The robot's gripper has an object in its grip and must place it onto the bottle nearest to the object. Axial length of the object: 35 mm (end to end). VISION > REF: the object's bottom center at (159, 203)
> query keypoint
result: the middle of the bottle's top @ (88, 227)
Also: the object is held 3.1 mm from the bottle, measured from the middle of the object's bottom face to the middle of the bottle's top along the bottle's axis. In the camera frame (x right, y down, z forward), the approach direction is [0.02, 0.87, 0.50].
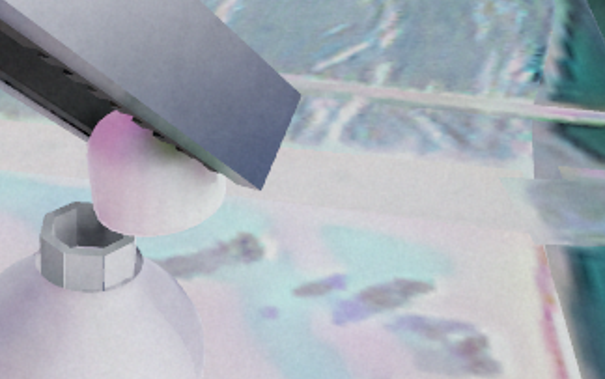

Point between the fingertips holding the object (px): (183, 118)
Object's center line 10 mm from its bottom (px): (150, 136)
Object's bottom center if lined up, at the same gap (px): (88, 207)
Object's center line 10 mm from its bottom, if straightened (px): (162, 134)
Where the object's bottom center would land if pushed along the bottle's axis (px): (158, 223)
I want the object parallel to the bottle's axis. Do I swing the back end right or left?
Right
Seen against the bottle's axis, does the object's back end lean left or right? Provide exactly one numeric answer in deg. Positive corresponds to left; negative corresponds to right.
8
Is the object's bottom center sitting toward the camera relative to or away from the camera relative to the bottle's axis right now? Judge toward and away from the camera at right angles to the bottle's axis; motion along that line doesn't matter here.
Away
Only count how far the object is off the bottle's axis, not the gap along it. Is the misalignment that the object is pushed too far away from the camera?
Yes
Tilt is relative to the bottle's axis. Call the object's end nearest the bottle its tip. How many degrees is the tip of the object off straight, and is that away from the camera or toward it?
3°, away from the camera
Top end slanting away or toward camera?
toward
